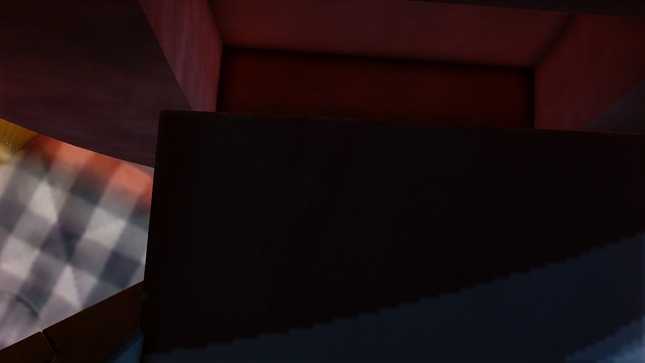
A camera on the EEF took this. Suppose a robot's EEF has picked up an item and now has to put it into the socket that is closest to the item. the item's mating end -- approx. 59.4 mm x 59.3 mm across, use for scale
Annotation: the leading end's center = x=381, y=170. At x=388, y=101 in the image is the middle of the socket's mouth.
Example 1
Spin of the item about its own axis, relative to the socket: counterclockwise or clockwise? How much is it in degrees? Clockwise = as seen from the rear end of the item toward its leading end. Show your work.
Across its leading end, its midline runs from x=197, y=160 to x=566, y=179
Matched to the socket, that would run from x=197, y=160 to x=566, y=179
So it's rolled about 0°
Answer: 0°
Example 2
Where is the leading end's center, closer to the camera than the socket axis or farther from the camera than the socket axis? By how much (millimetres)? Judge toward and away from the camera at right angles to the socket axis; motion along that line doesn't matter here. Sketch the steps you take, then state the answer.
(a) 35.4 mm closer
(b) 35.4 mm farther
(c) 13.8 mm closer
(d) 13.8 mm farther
Leading end at x=381, y=170, socket at x=388, y=101
Gap along the axis ≈ 6.7 mm
Pushed straight in, it lands at x=384, y=130
Its miss has a component of 28.9 px farther from the camera
Scale that way ≈ 2.1 px/mm
Offset = 28.9 / 2.1 = 13.8 mm
Answer: d
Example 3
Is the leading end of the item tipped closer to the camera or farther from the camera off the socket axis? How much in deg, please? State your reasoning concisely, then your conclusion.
If it were straight, the item would be seen about 76° from end-on
It's seen about 78° from end-on
Its rear end leans 78 - 76 = 2° farther from the camera, so its leading end points closer to the camera
Answer: Closer, 2°
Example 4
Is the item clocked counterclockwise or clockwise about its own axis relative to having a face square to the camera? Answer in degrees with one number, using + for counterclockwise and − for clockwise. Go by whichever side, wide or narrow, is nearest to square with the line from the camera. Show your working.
Across its leading end, its midline runs from x=197, y=160 to x=566, y=179
Square to the camera, that would run from x=201, y=164 to x=571, y=176
So it's rolled about 5° clockwise
Answer: -5
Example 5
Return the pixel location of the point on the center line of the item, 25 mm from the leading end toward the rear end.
x=376, y=328
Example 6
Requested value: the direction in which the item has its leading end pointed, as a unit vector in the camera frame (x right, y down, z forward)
[0.05, -0.98, 0.18]
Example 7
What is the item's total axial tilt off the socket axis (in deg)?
3°
